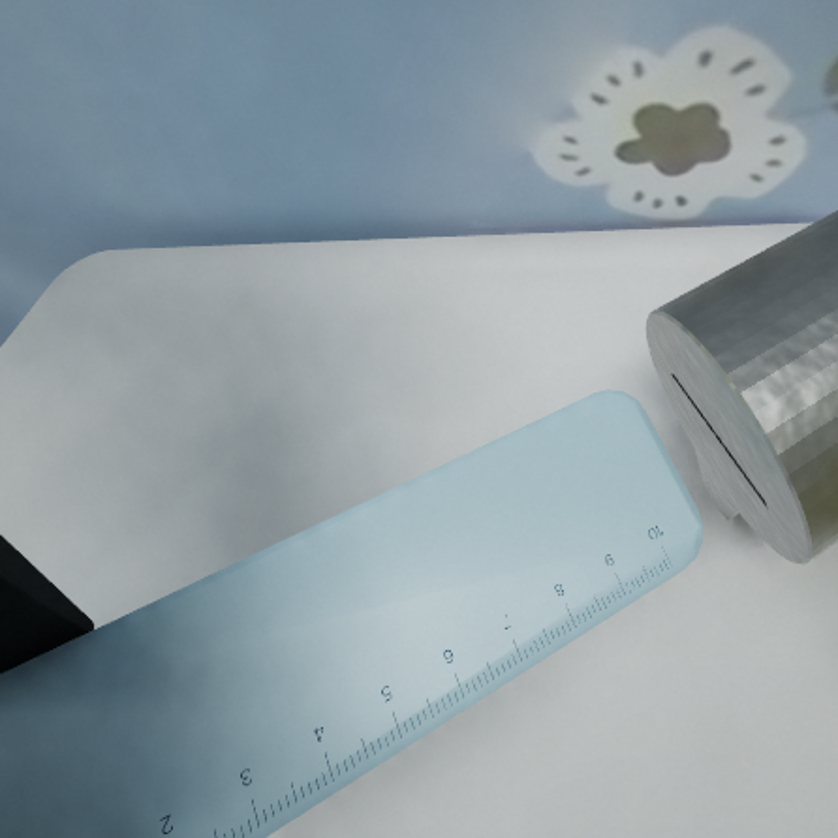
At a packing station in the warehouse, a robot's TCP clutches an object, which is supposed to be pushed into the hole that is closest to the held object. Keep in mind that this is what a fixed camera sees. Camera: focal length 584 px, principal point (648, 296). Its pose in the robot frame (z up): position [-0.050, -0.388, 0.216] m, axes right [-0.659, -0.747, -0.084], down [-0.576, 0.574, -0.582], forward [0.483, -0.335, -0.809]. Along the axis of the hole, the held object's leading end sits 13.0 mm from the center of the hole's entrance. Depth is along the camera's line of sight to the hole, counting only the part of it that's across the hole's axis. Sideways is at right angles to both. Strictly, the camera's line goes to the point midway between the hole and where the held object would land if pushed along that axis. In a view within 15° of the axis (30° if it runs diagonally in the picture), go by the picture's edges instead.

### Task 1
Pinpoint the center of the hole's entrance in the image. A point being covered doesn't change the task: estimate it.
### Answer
(716, 435)

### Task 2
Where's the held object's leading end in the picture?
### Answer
(671, 458)

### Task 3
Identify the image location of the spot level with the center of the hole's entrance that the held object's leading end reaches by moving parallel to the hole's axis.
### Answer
(724, 425)

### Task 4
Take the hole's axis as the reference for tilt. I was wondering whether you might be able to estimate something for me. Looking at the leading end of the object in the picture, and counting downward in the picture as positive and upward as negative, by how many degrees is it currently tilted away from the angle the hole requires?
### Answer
+3°

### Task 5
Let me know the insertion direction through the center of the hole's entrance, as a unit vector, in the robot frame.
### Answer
[-0.18, -0.98, 0.00]

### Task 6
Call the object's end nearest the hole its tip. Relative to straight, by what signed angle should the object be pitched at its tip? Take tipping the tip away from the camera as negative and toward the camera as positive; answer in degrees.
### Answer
+9°

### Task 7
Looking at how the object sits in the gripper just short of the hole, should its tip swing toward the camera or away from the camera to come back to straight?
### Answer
Its tip should swing 9° toward the camera.

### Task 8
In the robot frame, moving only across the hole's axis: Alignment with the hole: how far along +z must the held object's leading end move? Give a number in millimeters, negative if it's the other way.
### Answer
-11

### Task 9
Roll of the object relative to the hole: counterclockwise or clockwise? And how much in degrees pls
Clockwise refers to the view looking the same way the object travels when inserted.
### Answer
clockwise, 17°

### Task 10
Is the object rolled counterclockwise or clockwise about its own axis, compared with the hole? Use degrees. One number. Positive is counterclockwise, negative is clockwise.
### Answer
-17

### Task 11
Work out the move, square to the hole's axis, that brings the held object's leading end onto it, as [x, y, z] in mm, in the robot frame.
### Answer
[2.8, -0.5, -11.0]

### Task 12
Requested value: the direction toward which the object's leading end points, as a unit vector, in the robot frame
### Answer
[-0.18, -0.97, -0.16]

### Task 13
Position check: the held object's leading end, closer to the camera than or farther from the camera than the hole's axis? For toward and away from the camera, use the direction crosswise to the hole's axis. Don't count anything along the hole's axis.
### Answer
closer

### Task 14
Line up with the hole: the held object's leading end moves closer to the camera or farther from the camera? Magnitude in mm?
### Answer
farther, 11 mm

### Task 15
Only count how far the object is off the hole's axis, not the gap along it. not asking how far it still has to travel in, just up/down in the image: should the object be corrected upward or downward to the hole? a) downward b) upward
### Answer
a

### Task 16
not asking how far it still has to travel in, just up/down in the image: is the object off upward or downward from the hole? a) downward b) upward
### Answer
b
